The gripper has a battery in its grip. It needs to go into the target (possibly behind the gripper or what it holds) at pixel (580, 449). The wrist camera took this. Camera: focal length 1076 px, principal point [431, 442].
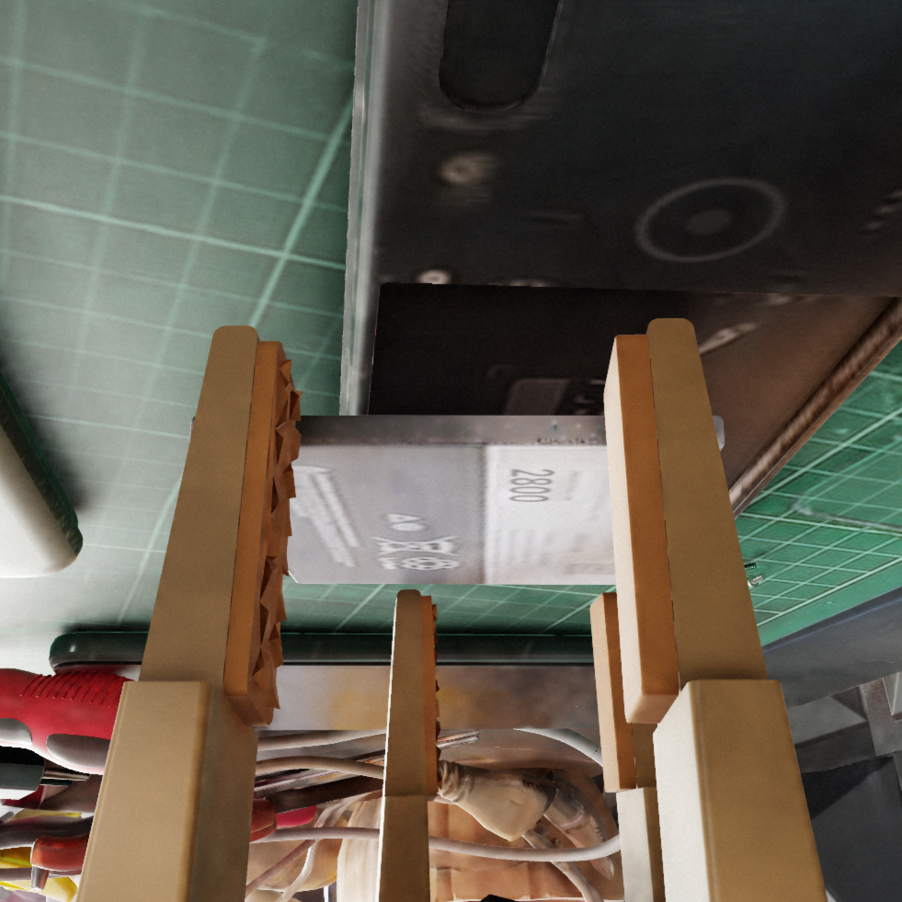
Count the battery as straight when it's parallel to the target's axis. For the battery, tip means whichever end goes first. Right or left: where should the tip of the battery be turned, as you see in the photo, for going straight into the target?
left
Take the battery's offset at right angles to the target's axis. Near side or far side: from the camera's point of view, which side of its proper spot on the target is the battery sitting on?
Far side
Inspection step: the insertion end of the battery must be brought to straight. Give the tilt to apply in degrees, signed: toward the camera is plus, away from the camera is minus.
-7°
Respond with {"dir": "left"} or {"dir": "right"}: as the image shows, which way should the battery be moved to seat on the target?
{"dir": "right"}
